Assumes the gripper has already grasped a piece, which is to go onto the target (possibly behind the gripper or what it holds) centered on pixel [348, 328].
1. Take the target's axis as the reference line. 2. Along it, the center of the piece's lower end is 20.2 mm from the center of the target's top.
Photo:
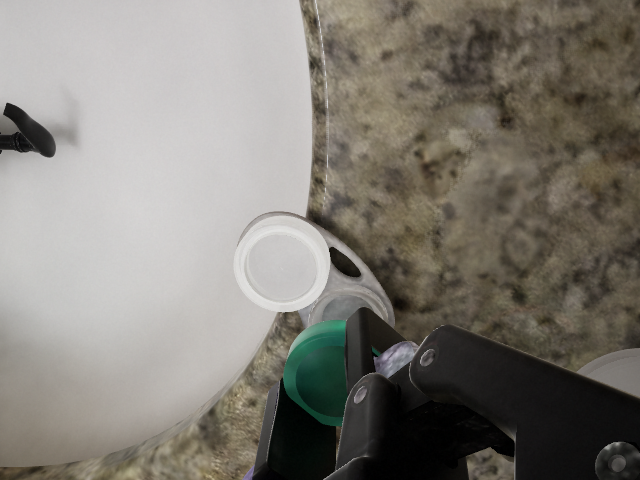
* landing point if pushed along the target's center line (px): (341, 333)
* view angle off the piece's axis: 31.5 deg
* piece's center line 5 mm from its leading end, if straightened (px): (337, 374)
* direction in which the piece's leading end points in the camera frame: [0.09, -0.32, 0.94]

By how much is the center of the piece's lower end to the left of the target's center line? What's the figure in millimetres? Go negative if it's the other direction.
2

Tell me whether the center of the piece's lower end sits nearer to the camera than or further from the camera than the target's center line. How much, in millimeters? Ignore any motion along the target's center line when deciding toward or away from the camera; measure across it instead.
2 mm further

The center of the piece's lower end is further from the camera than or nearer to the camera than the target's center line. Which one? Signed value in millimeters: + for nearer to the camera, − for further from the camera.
-2
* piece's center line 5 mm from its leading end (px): (337, 374)
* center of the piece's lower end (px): (338, 365)

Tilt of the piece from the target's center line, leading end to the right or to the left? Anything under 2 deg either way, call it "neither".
neither
